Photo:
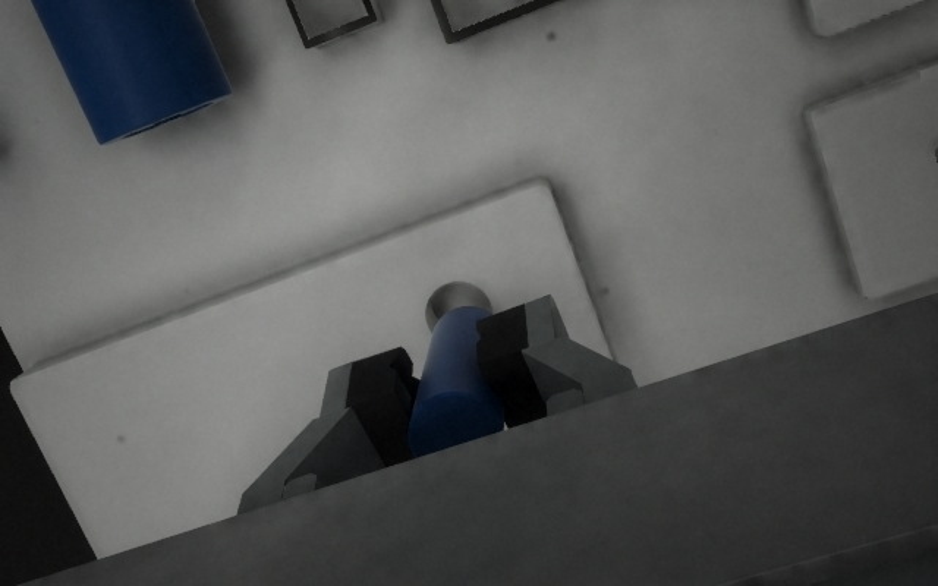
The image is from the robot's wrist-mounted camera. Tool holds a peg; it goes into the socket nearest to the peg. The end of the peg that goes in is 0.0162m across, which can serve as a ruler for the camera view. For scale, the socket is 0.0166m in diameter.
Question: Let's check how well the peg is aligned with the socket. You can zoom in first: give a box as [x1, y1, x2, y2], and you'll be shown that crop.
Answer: [350, 210, 630, 490]
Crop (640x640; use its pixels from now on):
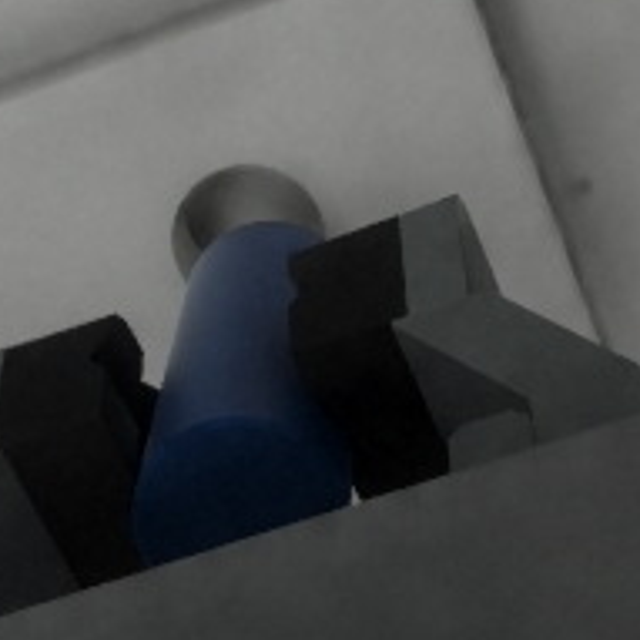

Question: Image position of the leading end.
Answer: (272, 300)

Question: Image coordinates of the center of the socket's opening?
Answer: (249, 240)

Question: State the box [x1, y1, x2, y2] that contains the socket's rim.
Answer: [172, 165, 325, 314]

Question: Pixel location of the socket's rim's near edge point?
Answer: (262, 166)

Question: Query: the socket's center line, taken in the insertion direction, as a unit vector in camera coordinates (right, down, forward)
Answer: [0.05, -0.26, 0.96]

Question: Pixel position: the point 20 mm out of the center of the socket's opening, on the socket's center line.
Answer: (237, 295)

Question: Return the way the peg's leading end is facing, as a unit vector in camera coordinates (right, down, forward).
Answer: [0.05, -0.28, 0.96]

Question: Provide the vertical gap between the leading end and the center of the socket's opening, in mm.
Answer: 35.0 mm

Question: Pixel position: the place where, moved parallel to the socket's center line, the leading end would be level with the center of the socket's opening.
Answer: (287, 203)

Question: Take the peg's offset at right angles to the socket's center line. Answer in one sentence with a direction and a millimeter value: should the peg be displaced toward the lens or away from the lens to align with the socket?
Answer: It should be displaced 4.9 mm away from the lens.

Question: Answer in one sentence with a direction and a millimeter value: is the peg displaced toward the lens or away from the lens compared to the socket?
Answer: It is displaced 4.9 mm toward the lens.
